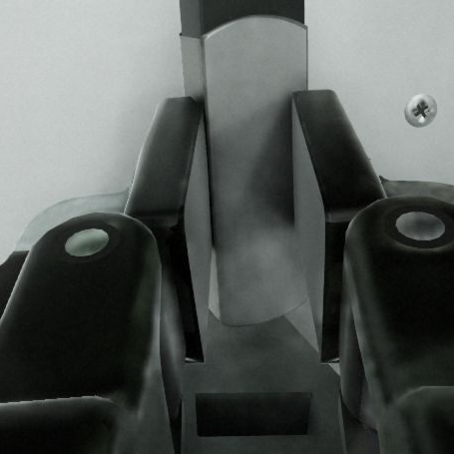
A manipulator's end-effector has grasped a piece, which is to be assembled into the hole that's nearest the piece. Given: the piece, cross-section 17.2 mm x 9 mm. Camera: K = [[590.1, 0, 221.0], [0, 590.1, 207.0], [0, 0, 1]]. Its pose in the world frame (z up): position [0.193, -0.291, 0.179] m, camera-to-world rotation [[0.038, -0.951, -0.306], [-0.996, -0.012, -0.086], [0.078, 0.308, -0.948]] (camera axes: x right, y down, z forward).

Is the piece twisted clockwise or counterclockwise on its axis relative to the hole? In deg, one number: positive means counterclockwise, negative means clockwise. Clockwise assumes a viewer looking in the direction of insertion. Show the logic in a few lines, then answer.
Across its leading end, its midline runs from (216, 322) to (291, 300)
Matched to the hole, that would run from (213, 315) to (297, 307)
So it's rolled about 20° counterclockwise
Answer: 20

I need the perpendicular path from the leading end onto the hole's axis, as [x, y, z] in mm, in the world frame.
[0.0, 2.2, 21.9]

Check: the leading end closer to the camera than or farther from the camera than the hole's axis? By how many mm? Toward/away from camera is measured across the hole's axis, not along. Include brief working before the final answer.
Leading end at (255, 311), hole at (258, 412)
Gap along the axis ≈ 4.9 mm
Pushed straight in, it lands at (253, 335)
Its miss has a component of 75.8 px farther from the camera
Scale that way ≈ 3.46 px/mm
Offset = 75.8 / 3.46 = 21.9 mm
Answer: Farther, 21.9 mm

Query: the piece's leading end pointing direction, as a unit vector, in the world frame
[-0.99, -0.10, -0.05]

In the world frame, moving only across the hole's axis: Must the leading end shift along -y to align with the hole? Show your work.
Move right ≈ 1.5 mm, along [0.00, -0.99, 0.17]
Move farther from the camera ≈ -21.9 mm, along [0.00, -0.17, -0.99]
y: 1.5 × -0.99 + -21.9 × -0.17 = 2.2 mm
Answer: No

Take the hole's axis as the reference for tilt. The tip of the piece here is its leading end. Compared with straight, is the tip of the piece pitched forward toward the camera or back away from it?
The tip is pitched back away from the camera.

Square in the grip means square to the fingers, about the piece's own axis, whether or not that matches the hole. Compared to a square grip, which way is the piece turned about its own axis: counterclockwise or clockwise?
Counterclockwise

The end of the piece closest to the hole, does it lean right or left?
It leans right.

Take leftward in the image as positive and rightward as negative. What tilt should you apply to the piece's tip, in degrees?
5°

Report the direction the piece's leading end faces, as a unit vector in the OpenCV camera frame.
[0.06, 0.93, 0.36]

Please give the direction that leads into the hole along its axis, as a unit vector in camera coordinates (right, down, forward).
[-0.04, 0.95, 0.31]
